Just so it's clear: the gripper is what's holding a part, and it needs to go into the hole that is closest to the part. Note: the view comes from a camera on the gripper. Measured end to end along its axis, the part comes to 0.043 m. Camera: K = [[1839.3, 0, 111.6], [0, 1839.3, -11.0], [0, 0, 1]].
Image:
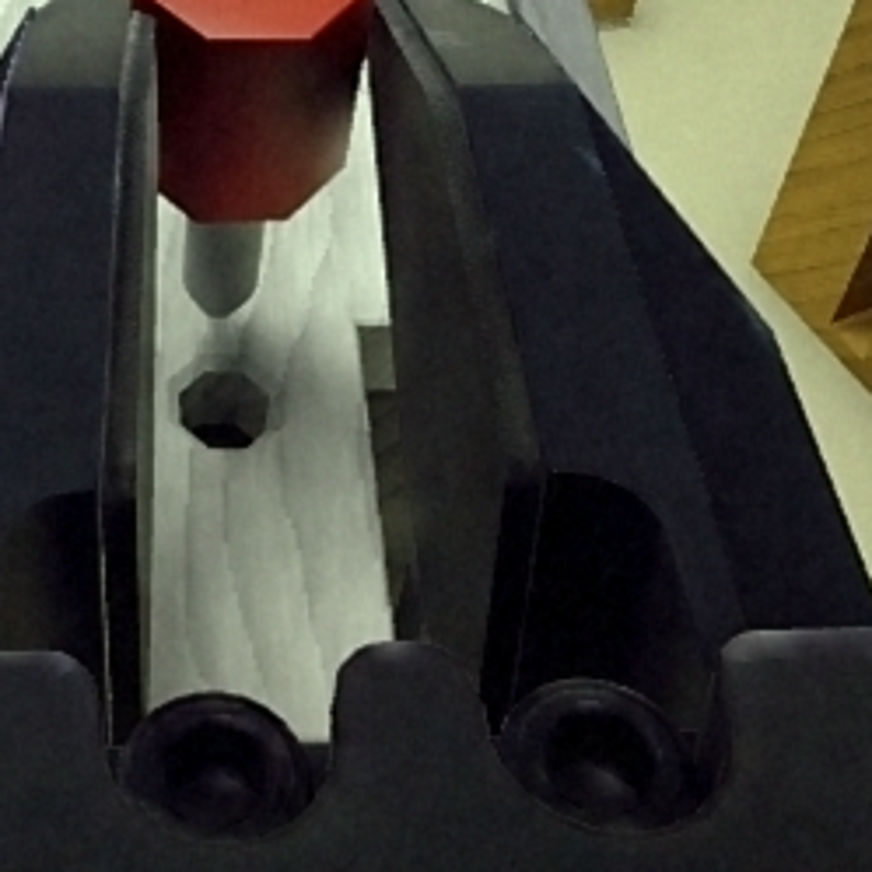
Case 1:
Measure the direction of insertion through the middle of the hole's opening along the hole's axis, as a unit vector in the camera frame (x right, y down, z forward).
[-0.03, 0.75, 0.66]
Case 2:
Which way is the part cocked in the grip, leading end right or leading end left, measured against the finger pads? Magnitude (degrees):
left, 3°
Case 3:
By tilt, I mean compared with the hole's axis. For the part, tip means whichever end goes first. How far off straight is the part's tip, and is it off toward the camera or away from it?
8°, away from the camera
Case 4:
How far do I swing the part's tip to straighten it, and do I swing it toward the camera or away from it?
8°, toward the camera
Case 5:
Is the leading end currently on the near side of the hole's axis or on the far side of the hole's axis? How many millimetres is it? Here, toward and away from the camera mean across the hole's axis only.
far side, 7 mm
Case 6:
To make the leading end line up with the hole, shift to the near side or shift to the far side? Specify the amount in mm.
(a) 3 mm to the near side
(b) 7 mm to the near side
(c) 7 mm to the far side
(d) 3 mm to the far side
b
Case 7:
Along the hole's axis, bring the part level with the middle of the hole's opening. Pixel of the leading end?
(214,328)
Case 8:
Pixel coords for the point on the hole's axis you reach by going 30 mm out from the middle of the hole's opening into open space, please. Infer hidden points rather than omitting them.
(257,132)
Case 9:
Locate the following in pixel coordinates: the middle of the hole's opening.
(225,401)
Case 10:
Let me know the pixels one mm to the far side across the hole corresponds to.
10.6
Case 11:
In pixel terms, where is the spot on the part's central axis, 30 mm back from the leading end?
(239,73)
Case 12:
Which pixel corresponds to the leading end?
(217,303)
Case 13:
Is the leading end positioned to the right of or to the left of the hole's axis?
left
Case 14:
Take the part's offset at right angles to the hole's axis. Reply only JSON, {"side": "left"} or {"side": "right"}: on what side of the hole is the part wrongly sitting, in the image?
{"side": "left"}
